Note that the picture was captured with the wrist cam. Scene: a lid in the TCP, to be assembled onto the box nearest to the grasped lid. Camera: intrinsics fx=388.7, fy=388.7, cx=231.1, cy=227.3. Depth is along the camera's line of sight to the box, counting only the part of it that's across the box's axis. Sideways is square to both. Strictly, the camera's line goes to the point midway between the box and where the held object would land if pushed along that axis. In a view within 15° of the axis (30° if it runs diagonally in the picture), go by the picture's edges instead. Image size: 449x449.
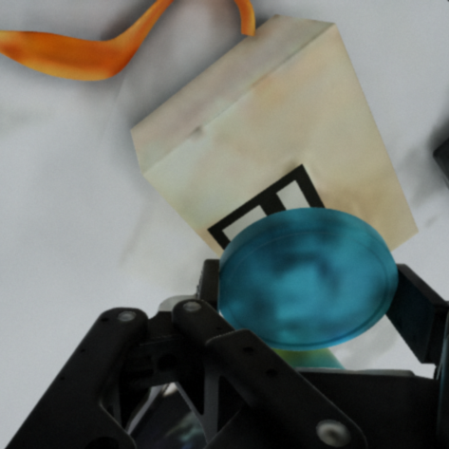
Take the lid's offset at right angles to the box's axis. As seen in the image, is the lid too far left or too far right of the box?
Too far left

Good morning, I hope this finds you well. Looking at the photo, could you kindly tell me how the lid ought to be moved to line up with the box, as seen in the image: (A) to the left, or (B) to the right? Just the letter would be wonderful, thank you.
B

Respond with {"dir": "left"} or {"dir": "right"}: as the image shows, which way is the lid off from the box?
{"dir": "left"}

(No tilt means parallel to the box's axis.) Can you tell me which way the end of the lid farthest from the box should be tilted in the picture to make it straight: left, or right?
Right

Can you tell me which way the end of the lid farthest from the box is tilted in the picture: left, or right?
Left

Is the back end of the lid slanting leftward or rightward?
It slants leftward.
